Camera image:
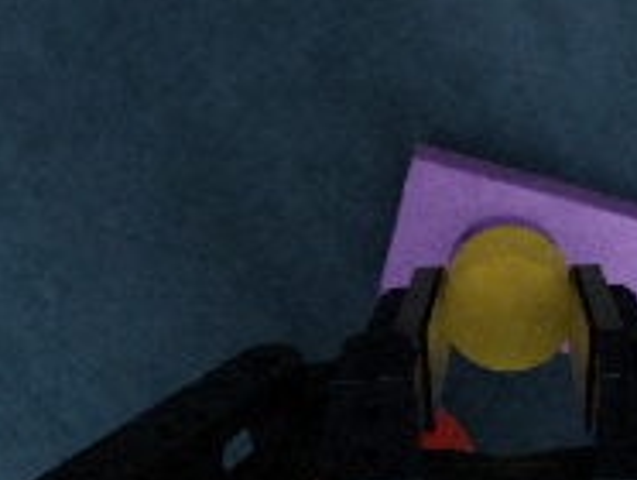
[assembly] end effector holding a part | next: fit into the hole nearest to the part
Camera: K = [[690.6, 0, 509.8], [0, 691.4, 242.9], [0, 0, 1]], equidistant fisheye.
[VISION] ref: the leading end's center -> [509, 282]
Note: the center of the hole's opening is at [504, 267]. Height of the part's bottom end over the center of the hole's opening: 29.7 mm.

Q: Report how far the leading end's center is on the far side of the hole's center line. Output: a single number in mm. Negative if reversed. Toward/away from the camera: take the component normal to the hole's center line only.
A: -10
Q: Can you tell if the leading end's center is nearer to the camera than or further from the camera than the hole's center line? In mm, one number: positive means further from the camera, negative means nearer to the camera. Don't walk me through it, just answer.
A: -10
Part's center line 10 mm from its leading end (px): [508, 300]
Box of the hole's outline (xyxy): [448, 214, 560, 316]
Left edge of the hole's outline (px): [448, 273]
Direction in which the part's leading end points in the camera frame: [0.01, -0.37, 0.93]
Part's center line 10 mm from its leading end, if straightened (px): [511, 301]
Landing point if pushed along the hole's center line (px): [503, 235]
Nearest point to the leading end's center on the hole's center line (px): [510, 317]
